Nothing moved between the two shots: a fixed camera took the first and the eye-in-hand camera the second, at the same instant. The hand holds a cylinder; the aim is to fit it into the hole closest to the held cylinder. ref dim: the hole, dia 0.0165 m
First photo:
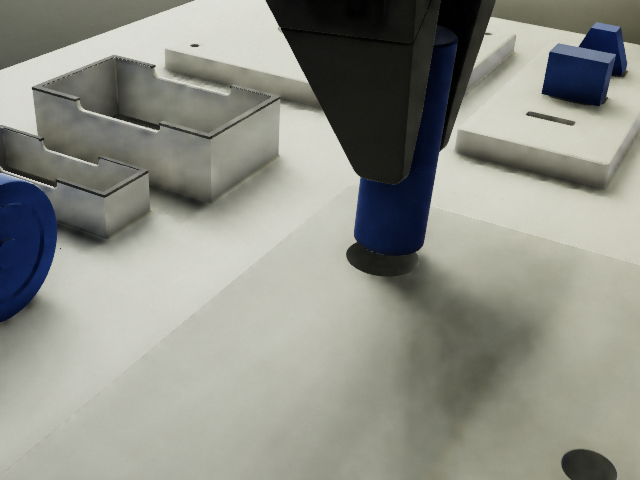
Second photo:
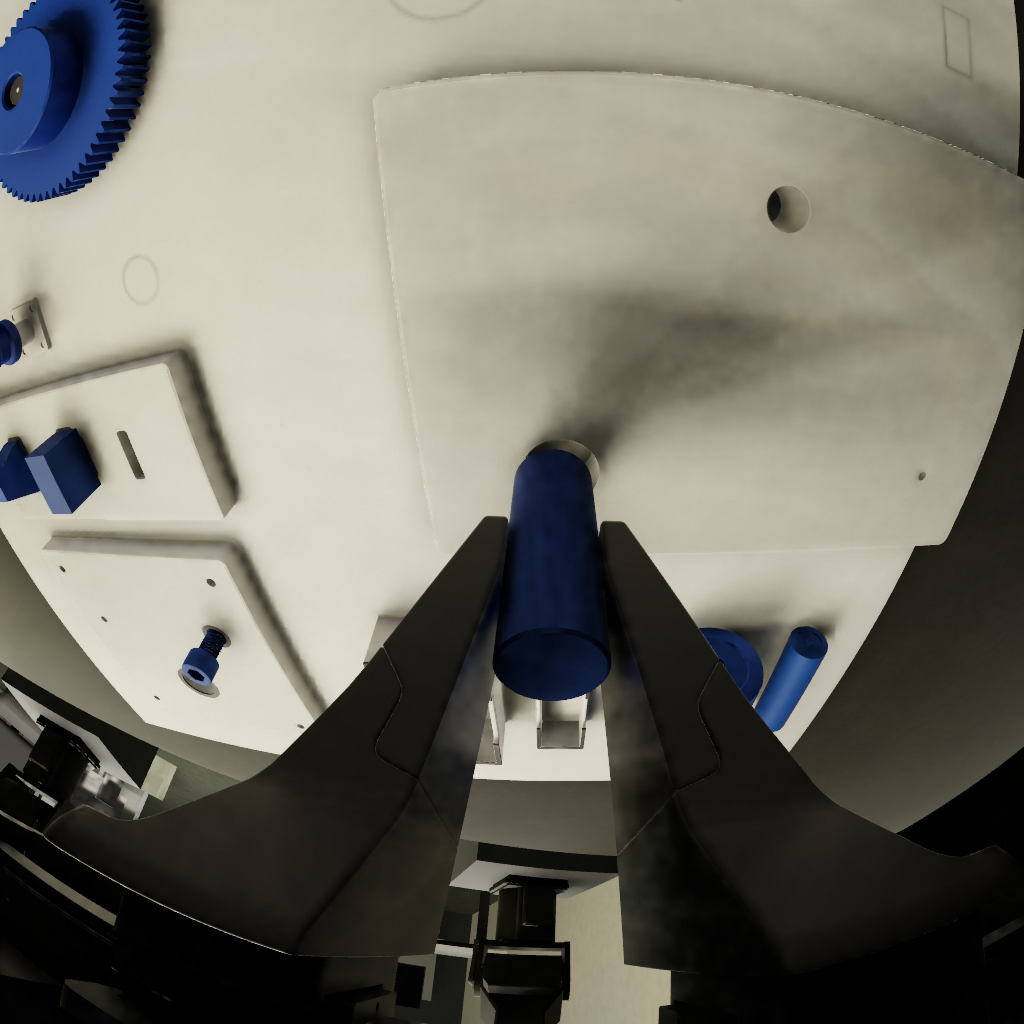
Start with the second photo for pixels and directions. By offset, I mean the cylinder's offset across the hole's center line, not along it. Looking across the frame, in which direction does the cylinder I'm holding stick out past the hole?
To the left.
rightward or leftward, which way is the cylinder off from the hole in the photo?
leftward
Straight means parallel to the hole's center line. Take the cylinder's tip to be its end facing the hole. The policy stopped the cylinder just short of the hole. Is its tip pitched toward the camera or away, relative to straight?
Its tip is pitched away from the camera.
